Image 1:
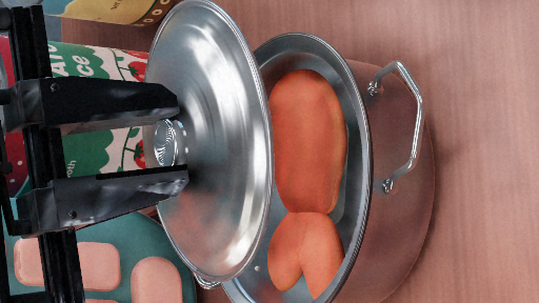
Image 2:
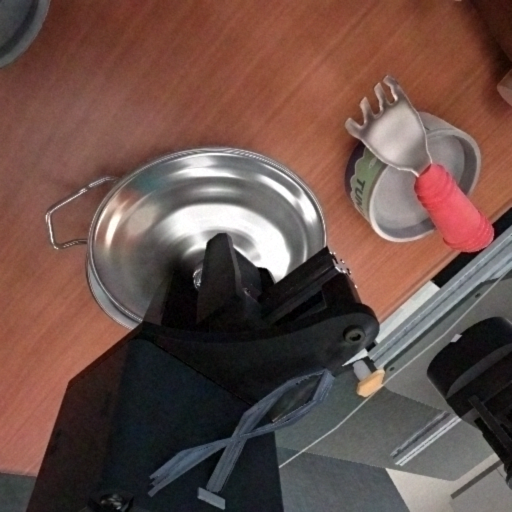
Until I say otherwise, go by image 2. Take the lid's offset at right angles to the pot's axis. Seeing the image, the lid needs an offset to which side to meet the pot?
The left

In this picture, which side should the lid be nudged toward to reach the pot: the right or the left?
It should be nudged toward the left.

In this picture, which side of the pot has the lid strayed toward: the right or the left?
It has strayed toward the right.

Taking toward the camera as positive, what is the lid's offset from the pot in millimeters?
19.1 mm

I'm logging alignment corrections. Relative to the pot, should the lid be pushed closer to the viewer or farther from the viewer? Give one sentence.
It should be pushed farther from the viewer.

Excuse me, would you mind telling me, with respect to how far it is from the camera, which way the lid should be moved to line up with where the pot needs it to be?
Farther from the camera

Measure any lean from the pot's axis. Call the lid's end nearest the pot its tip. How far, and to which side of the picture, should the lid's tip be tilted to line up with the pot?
11° to the left

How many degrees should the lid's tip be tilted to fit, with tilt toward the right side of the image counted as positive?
-11°
